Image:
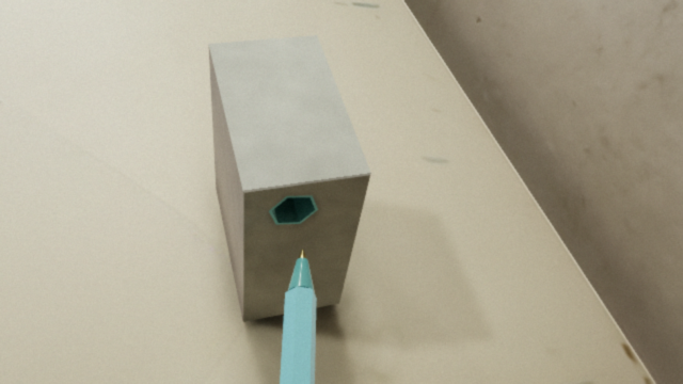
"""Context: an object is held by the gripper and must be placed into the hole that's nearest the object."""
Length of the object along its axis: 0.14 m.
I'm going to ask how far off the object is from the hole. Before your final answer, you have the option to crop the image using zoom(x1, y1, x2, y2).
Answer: zoom(170, 100, 420, 350)
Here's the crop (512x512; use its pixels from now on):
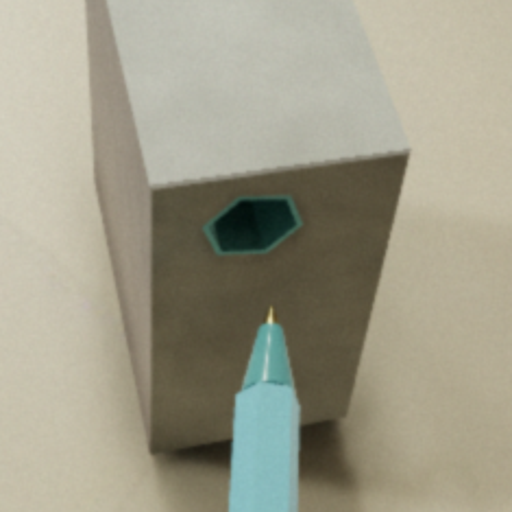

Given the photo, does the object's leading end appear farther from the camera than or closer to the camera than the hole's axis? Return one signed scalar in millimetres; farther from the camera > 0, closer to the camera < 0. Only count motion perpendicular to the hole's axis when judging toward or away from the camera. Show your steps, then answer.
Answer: Leading end at (271, 307), hole at (253, 225)
Gap along the axis ≈ 16.5 mm
Pushed straight in, it lands at (243, 206)
Its miss has a component of 21.2 px closer to the camera
Scale that way ≈ 4.24 px/mm
Offset = 21.2 / 4.24 = 5.0 mm
Final answer: -5.0

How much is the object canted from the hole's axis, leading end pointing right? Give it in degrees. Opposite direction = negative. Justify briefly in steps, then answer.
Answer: Leading end at (271, 307)
20 mm back along its center line: (266, 443)
If it were straight, that would be at (310, 446)
The difference has a component of 42.1 px left
At about 8.47 px/mm, that's 42.1 / 8.47 = 5.0 mm
Its tail end leans asin(5.0 / 20) = 14° that way, so its leading end points right
Final answer: +14

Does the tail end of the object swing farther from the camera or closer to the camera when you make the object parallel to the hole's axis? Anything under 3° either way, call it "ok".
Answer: Farther
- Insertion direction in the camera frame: [-0.27, -0.77, 0.58]
